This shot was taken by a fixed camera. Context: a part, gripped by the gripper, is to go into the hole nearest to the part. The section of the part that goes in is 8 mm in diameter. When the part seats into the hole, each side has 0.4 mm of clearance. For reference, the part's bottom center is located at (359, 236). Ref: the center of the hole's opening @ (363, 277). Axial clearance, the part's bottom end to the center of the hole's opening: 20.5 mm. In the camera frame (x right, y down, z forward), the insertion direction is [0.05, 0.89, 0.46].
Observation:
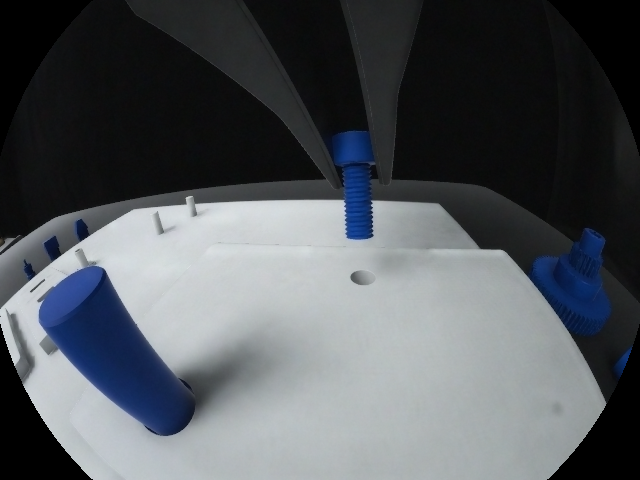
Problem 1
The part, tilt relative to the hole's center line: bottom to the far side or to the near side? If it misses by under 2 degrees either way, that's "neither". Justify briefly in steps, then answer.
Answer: If it were straight, the part would be seen about 63° from end-on
It's seen about 78° from end-on
Its top leans 78 - 63 = 15° to the far side, so its bottom points to the near side
Answer: Near side
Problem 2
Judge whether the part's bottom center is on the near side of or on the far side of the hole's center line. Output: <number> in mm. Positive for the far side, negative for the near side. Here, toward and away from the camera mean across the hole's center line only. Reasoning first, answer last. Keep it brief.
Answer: Bottom at (359, 236), hole at (363, 277)
Gap along the axis ≈ 20.5 mm
Pushed straight in, it lands at (356, 291)
Its miss has a component of 15.3 px to the near side
Scale that way ≈ 1.79 px/mm
Offset = 15.3 / 1.79 = 8.5 mm
Answer: -8.5
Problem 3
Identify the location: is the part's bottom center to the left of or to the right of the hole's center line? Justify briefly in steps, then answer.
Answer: Bottom at (359, 236), hole at (363, 277)
Gap along the axis ≈ 20.5 mm
Pushed straight in, it lands at (356, 291)
Its miss has a component of 5.3 px left
Scale that way ≈ 2.88 px/mm
Offset = 5.3 / 2.88 = 1.8 mm
Answer: Left
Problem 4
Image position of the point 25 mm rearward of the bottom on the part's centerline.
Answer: (355, 147)
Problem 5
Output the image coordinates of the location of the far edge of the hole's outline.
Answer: (363, 269)
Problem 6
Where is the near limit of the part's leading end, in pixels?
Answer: (358, 239)
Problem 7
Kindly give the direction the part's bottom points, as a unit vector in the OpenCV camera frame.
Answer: [0.06, 0.97, 0.22]
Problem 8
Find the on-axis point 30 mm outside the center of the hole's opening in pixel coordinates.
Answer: (367, 195)
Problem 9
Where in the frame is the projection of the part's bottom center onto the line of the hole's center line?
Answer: (366, 224)
